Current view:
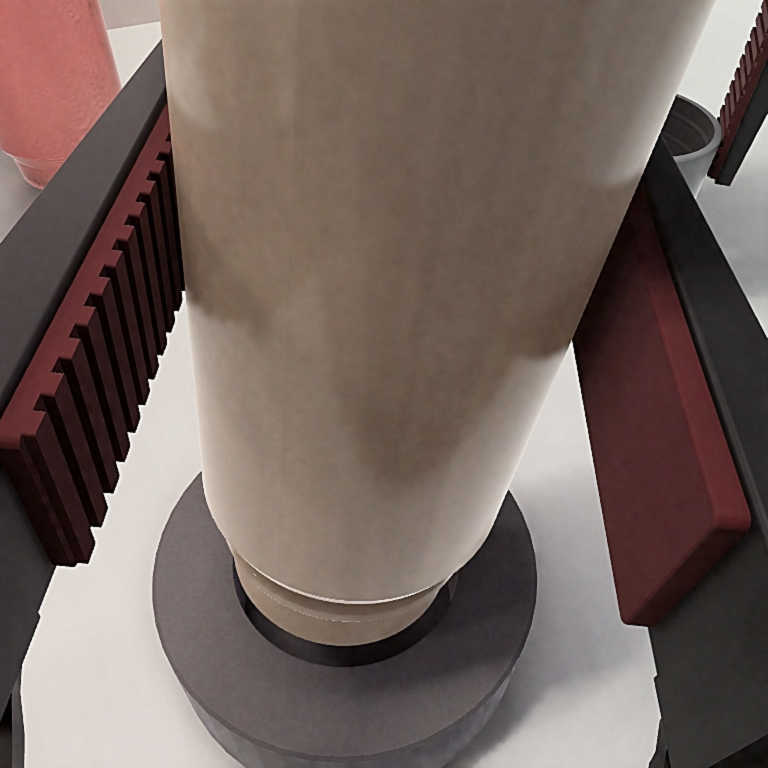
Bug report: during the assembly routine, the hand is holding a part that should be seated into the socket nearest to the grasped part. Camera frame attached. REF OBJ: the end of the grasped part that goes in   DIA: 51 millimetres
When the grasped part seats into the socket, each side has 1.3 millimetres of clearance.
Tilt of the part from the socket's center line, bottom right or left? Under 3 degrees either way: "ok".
Left
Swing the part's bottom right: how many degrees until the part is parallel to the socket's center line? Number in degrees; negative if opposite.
6
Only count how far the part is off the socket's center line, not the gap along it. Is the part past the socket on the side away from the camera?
No
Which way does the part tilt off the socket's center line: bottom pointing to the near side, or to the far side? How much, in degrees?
Near side, 2 degrees
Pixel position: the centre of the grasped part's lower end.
[341, 543]
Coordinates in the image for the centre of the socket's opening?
[346, 553]
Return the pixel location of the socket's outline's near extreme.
[351, 666]
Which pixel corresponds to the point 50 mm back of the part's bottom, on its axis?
[366, 388]
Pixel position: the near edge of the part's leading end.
[346, 647]
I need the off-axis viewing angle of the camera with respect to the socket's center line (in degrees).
29 degrees
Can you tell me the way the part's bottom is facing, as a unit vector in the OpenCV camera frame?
[-0.13, 0.69, 0.71]
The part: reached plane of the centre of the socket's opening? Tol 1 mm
No
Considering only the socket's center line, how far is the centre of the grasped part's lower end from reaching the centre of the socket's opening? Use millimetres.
12 mm
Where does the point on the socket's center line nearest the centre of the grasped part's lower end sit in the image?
[345, 527]
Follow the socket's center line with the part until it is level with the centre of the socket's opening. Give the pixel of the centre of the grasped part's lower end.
[343, 569]
